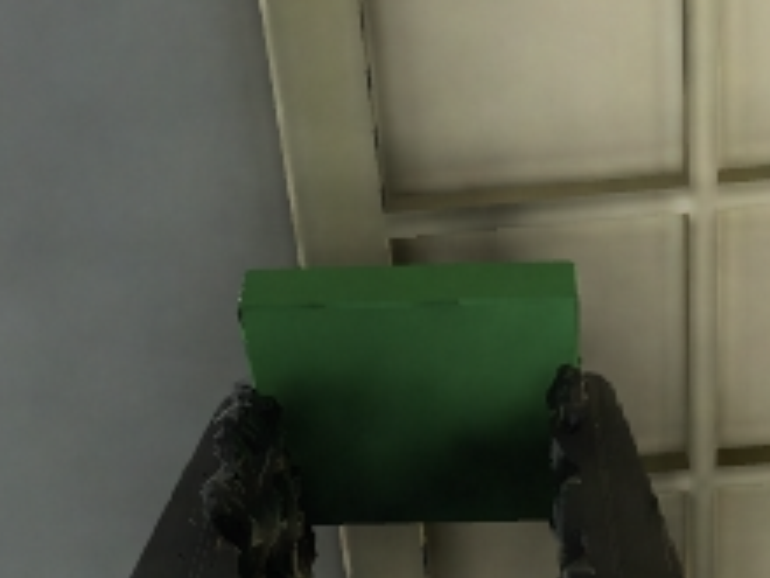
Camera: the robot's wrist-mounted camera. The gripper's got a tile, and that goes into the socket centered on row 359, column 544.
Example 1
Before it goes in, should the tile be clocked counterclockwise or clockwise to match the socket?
counterclockwise
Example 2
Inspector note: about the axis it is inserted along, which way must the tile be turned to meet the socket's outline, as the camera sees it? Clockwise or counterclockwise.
counterclockwise
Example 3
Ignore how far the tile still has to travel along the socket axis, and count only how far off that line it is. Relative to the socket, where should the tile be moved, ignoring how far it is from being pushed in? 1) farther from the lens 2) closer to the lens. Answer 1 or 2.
1
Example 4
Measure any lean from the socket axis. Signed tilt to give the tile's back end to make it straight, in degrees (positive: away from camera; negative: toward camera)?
-16°
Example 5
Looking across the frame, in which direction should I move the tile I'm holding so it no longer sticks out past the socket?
To the right.
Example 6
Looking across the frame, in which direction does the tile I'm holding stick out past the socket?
To the left.
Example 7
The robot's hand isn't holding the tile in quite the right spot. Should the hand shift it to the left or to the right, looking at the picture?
It should shift it to the right.
